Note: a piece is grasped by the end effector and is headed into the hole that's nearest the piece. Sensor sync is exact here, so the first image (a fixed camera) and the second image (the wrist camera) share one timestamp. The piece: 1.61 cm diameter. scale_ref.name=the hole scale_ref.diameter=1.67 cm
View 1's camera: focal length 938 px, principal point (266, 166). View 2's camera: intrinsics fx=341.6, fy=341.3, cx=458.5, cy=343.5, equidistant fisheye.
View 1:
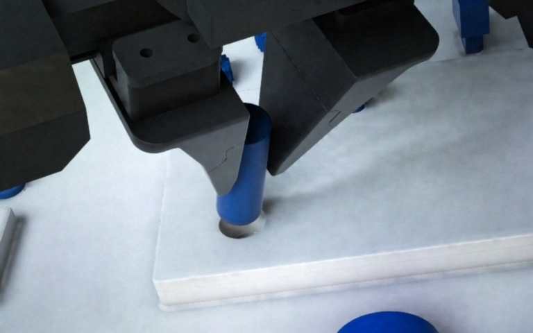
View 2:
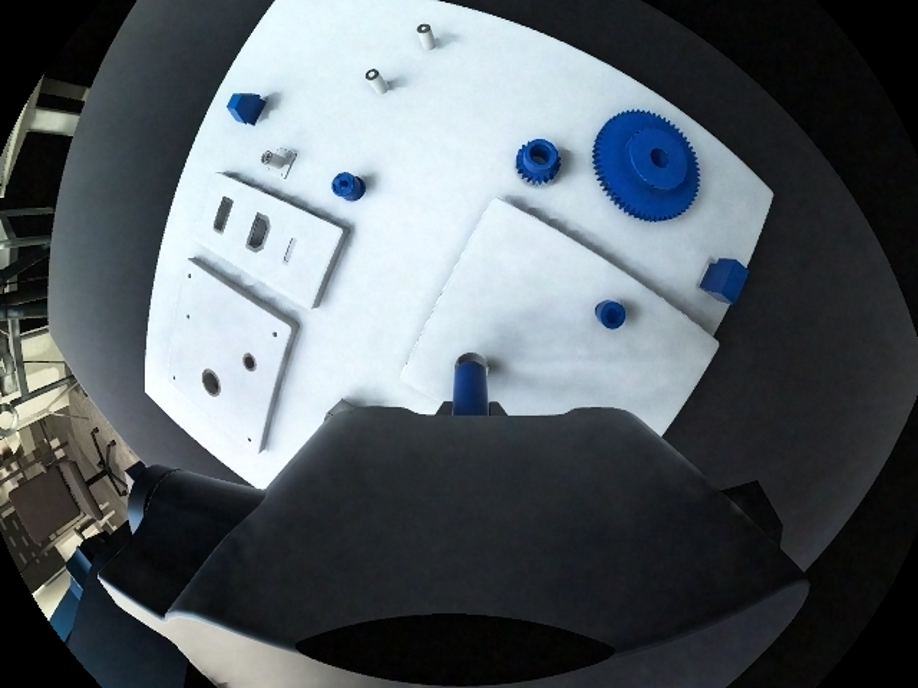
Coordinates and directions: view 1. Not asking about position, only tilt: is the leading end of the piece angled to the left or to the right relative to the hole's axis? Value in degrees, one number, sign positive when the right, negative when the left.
-10

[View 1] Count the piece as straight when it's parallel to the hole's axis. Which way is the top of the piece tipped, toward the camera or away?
toward

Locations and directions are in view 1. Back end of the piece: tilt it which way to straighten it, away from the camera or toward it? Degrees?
Away from the camera, 19°

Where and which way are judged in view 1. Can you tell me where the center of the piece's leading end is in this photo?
(238, 206)

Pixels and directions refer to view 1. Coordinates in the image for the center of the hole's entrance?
(242, 221)

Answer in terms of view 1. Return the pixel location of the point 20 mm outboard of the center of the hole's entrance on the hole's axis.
(230, 179)

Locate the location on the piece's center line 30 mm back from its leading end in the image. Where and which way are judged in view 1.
(242, 158)

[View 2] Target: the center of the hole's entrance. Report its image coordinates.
(471, 368)

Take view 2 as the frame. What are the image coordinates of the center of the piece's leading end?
(470, 373)

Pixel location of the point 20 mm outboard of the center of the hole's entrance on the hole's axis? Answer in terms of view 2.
(467, 382)

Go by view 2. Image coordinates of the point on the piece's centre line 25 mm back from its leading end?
(470, 410)

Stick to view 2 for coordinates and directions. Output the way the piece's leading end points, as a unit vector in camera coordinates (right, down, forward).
[0.03, -0.57, 0.82]

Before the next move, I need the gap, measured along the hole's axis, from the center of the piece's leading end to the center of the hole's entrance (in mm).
7.2 mm

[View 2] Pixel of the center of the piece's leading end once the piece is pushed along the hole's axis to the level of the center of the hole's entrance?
(471, 369)

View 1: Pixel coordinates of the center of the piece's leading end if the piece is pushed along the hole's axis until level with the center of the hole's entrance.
(243, 221)
